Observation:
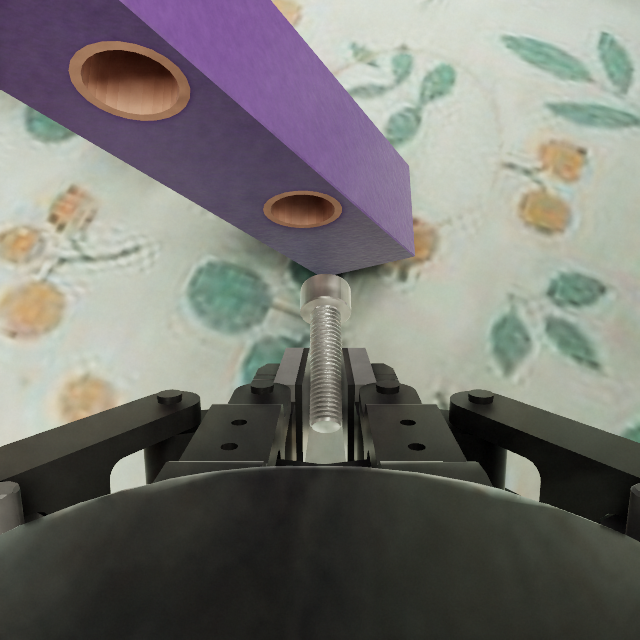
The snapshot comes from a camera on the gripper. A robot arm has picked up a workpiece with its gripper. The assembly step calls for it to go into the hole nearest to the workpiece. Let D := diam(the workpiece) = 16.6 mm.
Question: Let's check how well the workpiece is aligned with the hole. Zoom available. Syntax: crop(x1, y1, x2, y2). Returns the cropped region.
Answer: crop(170, 110, 500, 440)
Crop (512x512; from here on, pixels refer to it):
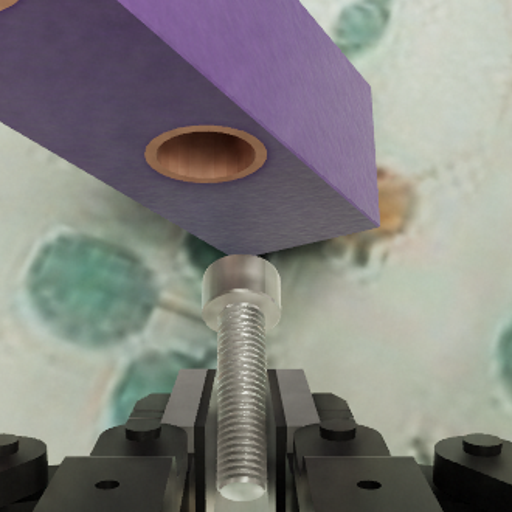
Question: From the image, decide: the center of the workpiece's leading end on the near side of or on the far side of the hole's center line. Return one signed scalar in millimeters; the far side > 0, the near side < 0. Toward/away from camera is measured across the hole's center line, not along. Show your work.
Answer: Leading end at [241, 277], hole at [205, 156]
Gap along the axis ≈ 22.1 mm
Pushed straight in, it lands at [239, 184]
Its miss has a component of 28.7 px to the far side
Scale that way ≈ 2.11 px/mm
Offset = 28.7 / 2.11 = 13.6 mm
Final answer: 13.6
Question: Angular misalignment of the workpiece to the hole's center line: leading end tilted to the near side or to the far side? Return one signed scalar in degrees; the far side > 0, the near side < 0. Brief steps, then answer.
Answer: If it were straight, the workpiece would be seen about 70° from end-on
It's seen about 50° from end-on
Its rear end leans 70 - 50 = 20° to the near side, so its leading end points to the far side
Final answer: 20
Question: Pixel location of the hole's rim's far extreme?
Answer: [207, 178]
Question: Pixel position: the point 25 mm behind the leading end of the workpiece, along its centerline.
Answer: [241, 374]
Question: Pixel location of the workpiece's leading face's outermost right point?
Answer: [279, 277]
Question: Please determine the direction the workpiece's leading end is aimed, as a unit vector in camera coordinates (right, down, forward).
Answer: [0.00, -0.80, 0.60]
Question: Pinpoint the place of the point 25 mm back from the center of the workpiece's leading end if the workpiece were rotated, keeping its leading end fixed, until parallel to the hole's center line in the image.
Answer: [243, 391]
